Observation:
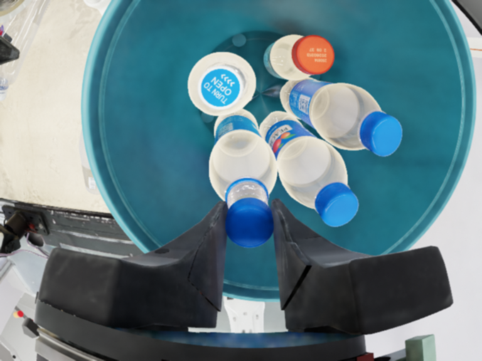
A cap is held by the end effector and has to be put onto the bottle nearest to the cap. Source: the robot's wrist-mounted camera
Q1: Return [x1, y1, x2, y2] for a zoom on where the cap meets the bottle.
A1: [190, 150, 290, 250]
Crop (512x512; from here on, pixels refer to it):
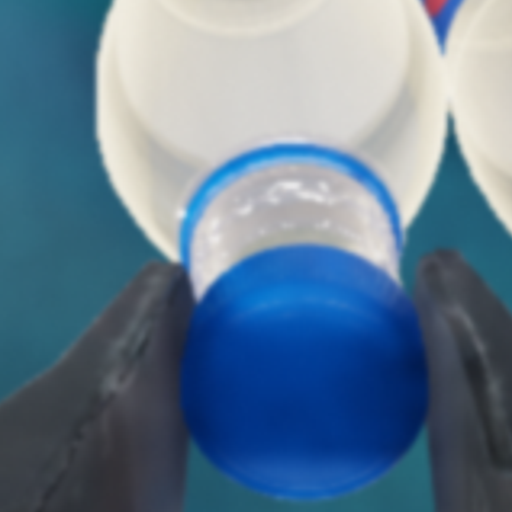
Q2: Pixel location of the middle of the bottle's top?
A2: (299, 301)
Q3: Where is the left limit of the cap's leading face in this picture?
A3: (186, 367)
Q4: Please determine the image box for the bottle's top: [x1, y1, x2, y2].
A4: [202, 217, 395, 377]
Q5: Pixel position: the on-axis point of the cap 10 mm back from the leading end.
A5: (304, 391)
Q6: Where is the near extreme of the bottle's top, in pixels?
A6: (287, 219)
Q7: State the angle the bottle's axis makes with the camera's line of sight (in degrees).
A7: 35
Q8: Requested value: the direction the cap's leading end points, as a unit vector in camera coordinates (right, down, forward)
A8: [0.03, -0.29, 0.96]
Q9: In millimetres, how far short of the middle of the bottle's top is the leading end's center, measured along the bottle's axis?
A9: 4.1 mm
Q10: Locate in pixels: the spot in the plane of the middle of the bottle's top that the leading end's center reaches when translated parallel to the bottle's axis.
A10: (302, 334)
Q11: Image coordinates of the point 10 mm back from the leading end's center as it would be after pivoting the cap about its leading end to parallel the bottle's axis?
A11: (312, 403)
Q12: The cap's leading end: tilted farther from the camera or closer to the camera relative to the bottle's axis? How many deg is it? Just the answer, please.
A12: 11° farther
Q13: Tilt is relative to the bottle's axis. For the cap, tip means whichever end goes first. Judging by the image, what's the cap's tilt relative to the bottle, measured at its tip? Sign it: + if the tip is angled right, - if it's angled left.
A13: 4°
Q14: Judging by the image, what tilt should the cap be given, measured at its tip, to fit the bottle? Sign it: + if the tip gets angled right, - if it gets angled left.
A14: -4°
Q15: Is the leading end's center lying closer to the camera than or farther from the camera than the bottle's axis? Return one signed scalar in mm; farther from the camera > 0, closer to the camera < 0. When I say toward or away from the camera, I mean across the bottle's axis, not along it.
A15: 5.3
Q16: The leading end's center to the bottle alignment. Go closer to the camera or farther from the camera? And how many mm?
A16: 5.3 mm closer
